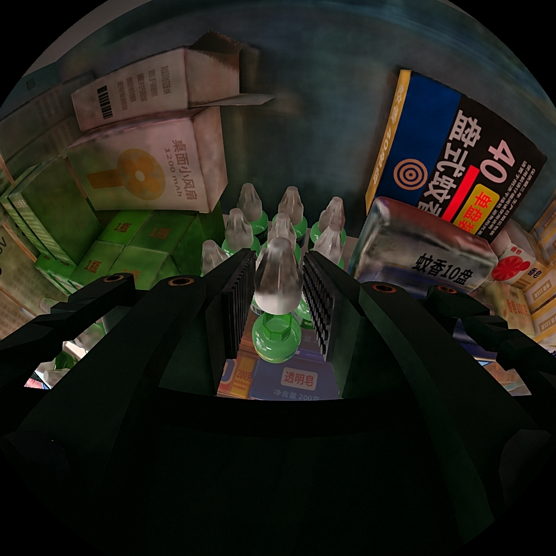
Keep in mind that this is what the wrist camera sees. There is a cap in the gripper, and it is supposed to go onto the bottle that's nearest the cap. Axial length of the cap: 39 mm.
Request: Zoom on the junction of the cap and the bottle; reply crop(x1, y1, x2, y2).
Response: crop(220, 240, 370, 390)
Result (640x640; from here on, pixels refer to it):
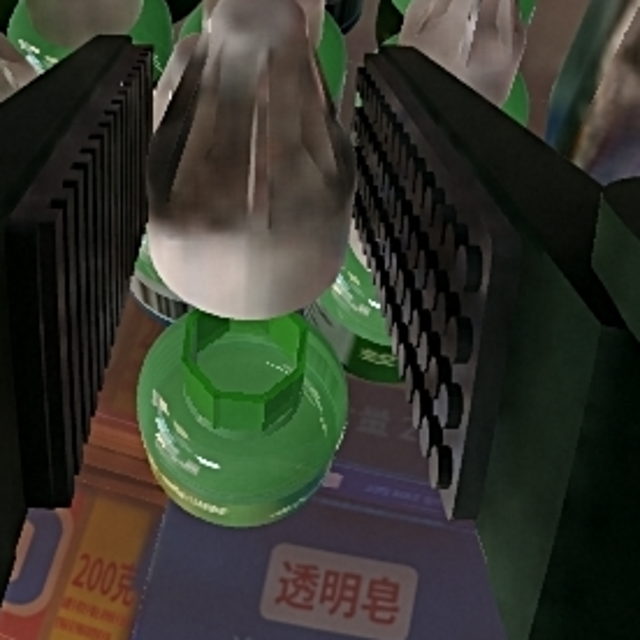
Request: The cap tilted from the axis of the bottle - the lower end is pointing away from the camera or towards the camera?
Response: towards
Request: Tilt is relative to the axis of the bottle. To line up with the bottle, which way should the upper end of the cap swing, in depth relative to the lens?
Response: Toward the lens
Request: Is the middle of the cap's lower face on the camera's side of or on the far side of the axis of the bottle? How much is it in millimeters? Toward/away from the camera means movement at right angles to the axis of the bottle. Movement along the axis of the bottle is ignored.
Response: 2.2 mm to the far side
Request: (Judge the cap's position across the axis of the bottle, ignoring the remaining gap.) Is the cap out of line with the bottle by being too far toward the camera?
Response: No
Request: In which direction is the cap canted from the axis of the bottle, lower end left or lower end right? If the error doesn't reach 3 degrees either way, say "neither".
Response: neither
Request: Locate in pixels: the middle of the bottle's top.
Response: [245, 343]
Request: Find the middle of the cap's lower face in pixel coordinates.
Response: [248, 236]
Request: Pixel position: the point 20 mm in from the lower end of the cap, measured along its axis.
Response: [253, 134]
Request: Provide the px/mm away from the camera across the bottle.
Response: 5.6
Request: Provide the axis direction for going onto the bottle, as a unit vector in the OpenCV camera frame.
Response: [-0.02, 0.55, 0.84]
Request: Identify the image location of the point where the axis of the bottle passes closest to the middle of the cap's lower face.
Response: [249, 250]
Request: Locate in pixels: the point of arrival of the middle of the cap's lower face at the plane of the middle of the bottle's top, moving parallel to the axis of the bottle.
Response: [243, 331]
